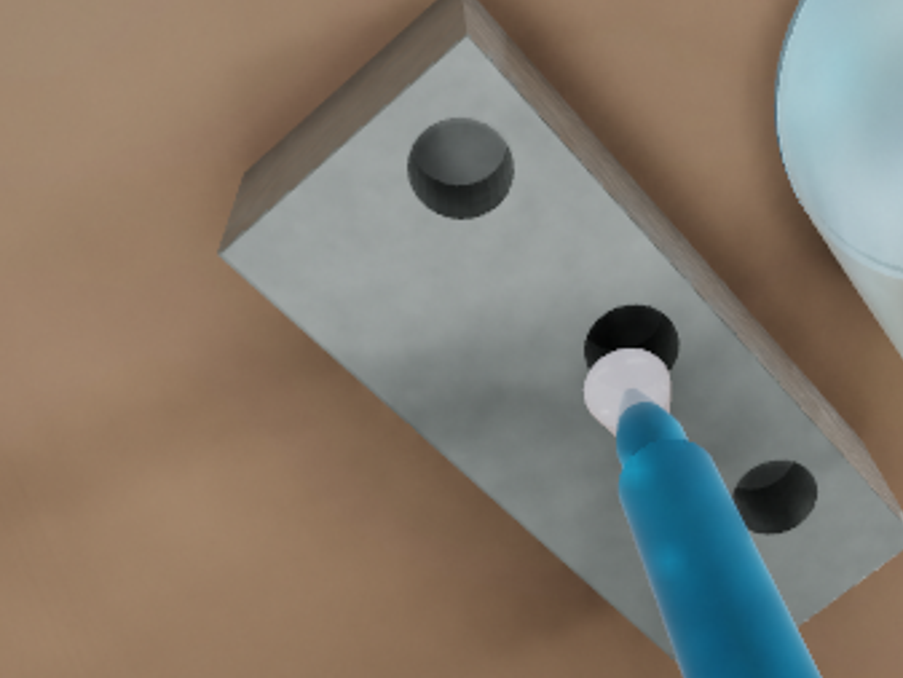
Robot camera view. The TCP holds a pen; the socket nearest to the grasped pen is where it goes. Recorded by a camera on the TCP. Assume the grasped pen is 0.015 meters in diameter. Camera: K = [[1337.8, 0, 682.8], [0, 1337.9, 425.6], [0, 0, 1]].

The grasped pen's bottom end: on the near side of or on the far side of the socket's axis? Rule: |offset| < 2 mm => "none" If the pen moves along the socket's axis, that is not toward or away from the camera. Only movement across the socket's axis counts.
none
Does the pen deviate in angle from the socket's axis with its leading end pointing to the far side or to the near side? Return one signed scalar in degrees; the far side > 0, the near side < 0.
2
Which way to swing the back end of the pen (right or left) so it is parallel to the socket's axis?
left
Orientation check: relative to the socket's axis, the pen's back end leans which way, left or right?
right
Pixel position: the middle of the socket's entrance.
(632, 348)
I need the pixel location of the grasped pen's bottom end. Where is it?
(625, 383)
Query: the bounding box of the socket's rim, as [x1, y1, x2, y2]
[584, 304, 679, 390]
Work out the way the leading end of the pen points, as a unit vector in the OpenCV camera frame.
[-0.22, -0.45, 0.87]
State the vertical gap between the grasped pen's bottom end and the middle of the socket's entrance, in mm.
10.8 mm
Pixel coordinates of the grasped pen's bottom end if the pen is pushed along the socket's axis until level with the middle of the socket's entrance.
(617, 355)
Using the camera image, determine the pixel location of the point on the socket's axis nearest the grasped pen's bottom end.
(640, 376)
